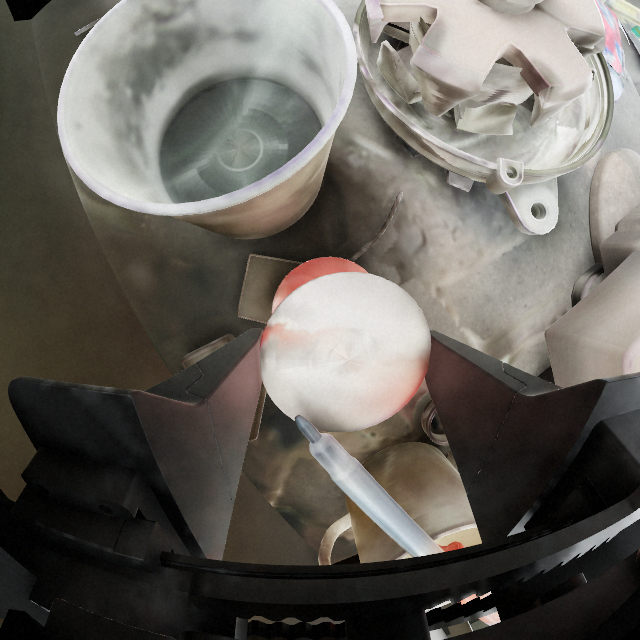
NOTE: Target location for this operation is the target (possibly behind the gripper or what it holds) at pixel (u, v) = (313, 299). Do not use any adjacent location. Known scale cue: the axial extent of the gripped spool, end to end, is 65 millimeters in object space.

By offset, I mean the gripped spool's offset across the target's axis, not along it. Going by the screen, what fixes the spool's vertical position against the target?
Bring it higher
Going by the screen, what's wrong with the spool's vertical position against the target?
It's low
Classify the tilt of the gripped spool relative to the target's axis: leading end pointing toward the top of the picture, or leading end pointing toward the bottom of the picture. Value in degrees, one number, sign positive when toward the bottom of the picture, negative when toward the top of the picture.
-5.4
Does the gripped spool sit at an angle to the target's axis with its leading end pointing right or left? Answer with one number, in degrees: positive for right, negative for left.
0.9
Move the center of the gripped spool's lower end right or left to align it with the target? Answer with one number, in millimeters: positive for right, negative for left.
-7
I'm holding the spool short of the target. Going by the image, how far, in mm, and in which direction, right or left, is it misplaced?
7 mm, right
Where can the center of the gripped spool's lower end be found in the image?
[327, 311]
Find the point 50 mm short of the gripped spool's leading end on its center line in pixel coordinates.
[339, 344]
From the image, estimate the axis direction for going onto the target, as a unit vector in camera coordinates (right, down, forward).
[-0.08, -0.17, 0.98]
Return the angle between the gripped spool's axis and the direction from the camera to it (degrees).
14.6 degrees
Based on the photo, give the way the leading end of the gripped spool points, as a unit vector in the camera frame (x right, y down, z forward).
[-0.06, -0.26, 0.96]
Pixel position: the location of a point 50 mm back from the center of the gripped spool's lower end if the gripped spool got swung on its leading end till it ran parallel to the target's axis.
[341, 331]
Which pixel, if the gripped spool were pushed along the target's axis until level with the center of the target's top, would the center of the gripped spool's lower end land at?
[326, 309]
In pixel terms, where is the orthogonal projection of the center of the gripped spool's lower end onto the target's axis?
[314, 300]
